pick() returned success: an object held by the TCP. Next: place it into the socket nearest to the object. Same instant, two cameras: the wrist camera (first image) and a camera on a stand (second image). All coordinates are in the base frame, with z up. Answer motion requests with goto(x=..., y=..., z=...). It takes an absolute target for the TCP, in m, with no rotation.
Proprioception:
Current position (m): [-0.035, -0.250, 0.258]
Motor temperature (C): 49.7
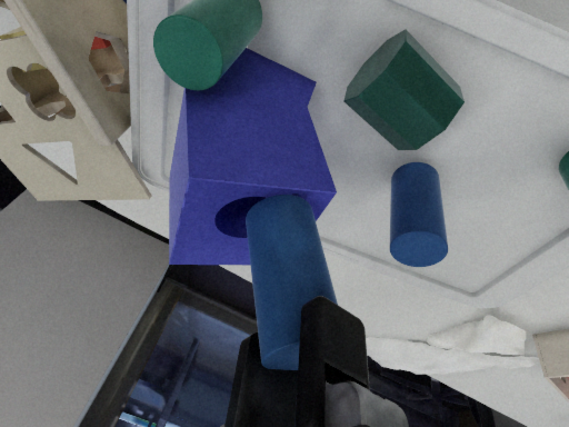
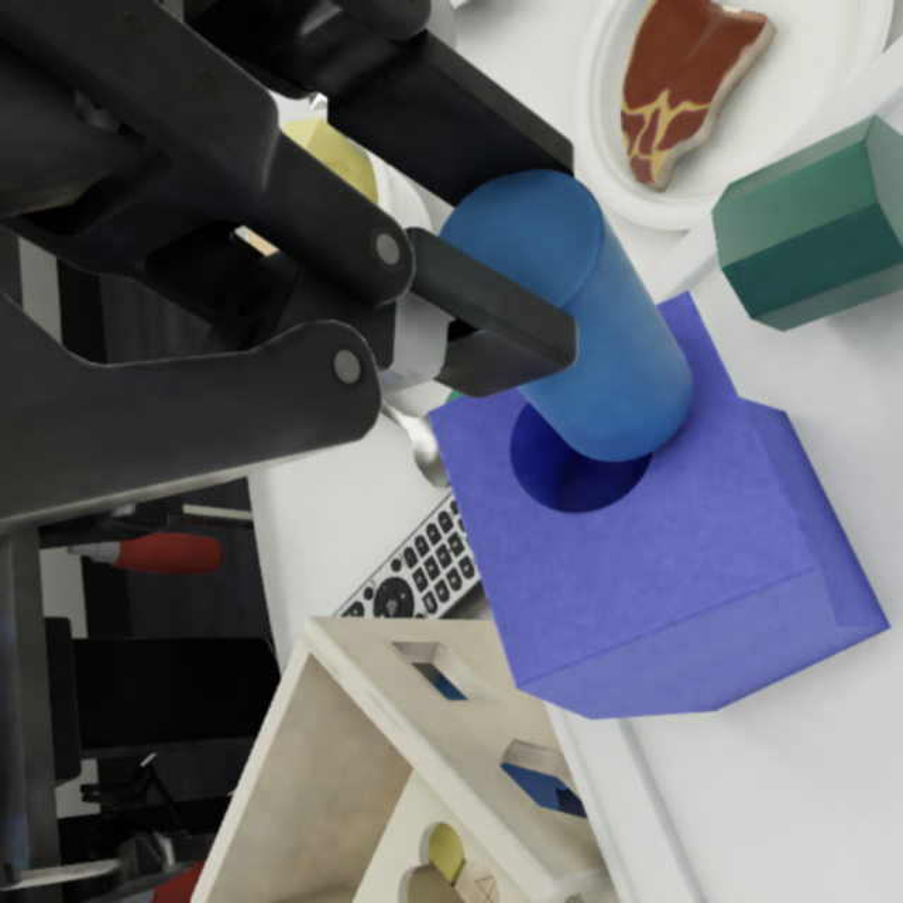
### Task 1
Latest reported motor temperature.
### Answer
49.7 C
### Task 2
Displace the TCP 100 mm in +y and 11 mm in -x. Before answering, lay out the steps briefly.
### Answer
Now at [-0.035, -0.250, 0.258]
Move by [-0.011, 0.100, 0.000]
x: -0.035 - 0.011 = -0.046
y: -0.250 + 0.100 = -0.150
z: 0.258 + 0.000 = 0.258
Answer: goto(x=-0.046, y=-0.150, z=0.258)
